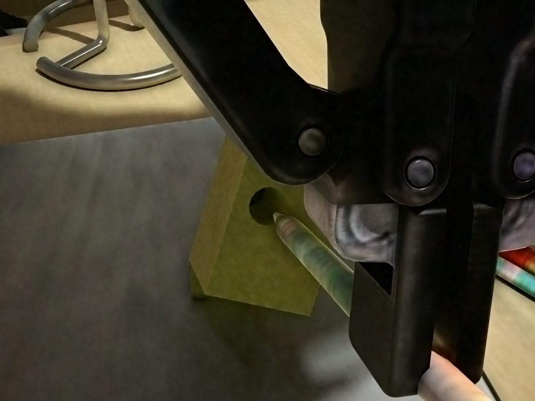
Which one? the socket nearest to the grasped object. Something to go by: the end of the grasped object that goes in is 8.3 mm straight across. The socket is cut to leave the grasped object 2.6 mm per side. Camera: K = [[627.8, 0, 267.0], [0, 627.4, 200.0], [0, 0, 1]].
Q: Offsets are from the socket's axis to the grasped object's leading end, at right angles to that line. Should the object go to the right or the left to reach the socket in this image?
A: The left

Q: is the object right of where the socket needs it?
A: yes

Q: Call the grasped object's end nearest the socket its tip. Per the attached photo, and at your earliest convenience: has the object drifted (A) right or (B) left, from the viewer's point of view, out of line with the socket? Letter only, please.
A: A

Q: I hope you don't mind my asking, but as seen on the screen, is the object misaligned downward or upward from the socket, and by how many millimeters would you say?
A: Downward, 3 mm

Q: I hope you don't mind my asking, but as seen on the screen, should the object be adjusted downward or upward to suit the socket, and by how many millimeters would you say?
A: Upward, 3 mm

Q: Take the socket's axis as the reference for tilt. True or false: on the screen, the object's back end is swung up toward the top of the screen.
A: False

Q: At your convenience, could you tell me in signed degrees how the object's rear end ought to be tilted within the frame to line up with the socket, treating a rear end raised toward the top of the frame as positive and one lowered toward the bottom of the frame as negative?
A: +3°
